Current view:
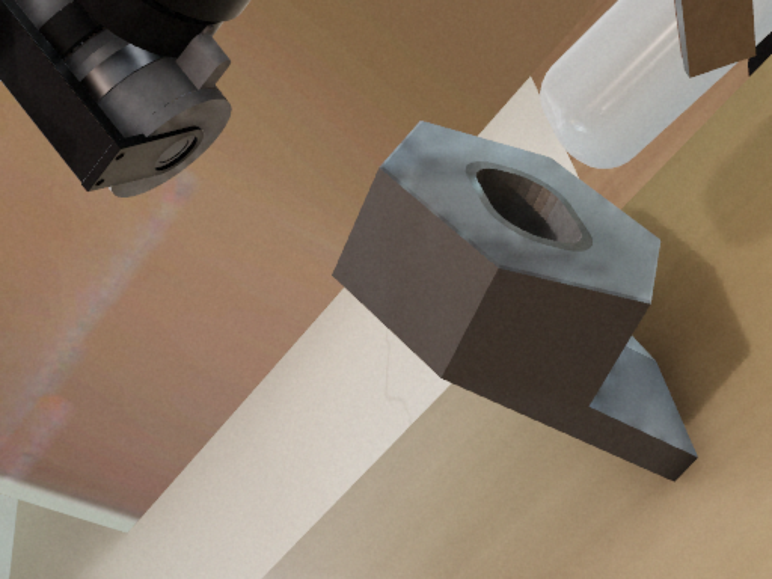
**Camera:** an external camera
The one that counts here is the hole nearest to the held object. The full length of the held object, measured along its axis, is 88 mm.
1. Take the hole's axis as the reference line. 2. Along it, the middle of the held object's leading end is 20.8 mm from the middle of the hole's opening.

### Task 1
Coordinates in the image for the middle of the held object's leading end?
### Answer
(562, 139)

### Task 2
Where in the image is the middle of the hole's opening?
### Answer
(528, 204)

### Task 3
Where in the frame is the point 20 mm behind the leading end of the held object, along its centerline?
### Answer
(618, 85)

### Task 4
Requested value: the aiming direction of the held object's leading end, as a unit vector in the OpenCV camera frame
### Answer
[-0.66, 0.64, 0.39]

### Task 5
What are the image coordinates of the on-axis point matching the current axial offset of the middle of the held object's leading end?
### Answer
(562, 138)

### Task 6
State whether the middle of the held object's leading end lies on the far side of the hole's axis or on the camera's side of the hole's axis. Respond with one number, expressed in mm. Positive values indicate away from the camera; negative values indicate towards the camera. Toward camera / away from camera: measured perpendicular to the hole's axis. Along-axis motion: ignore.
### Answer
-0.1

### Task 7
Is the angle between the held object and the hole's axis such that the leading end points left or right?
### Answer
Left

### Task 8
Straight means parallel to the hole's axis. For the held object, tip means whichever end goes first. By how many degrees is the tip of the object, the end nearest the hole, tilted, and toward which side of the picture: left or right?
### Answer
19.1° to the left
